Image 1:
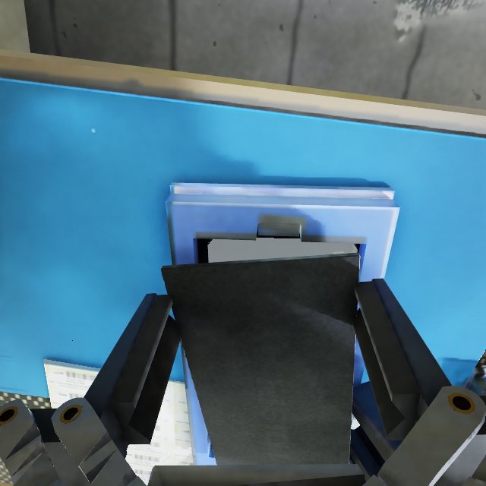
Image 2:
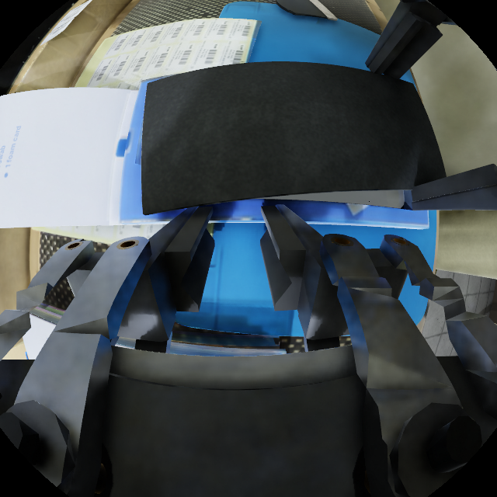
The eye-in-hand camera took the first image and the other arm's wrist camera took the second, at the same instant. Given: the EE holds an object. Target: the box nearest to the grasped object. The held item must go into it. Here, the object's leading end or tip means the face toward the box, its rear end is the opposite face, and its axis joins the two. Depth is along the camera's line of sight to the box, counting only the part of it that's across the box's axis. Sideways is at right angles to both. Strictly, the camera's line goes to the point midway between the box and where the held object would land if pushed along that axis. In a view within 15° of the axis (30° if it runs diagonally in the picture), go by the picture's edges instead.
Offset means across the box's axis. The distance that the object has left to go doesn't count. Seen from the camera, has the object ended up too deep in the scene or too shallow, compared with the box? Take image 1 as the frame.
Too shallow
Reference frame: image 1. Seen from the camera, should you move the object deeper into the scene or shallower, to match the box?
Deeper
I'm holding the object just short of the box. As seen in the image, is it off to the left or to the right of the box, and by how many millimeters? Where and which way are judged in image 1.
To the right, 1.1 mm
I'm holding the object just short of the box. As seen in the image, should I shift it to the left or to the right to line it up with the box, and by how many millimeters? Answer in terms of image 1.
To the left, 1.1 mm
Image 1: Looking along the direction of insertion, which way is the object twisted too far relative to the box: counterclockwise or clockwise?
counterclockwise
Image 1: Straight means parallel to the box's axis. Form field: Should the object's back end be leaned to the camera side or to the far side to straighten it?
The back end should be leaned 3° to the camera side.
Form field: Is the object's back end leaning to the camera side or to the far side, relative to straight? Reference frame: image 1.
The back end leans 3° to the far side.
